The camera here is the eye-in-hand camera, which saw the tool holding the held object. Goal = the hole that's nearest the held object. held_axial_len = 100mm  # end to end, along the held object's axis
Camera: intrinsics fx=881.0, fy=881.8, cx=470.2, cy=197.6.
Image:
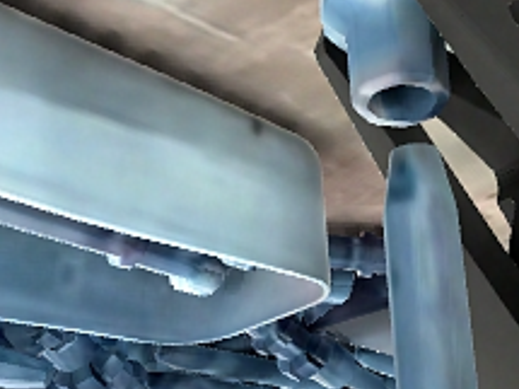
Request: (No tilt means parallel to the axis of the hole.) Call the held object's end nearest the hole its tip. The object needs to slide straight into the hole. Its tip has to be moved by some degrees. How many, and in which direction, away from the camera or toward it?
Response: 8 degrees, away from the camera.
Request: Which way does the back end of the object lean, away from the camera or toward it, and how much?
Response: Away from the camera, 8 degrees.
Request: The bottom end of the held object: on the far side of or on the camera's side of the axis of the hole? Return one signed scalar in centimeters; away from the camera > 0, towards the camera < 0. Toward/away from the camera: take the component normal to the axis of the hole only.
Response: -0.6
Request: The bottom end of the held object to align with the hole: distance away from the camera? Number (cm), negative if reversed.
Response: +0.6
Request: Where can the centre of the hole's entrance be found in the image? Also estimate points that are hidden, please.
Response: (402, 103)
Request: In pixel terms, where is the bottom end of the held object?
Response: (413, 151)
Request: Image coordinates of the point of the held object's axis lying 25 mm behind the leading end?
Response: (431, 328)
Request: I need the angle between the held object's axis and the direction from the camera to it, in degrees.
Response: 70 deg
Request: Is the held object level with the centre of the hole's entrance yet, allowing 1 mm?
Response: No
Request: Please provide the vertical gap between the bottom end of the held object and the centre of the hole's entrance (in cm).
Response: 1.2 cm
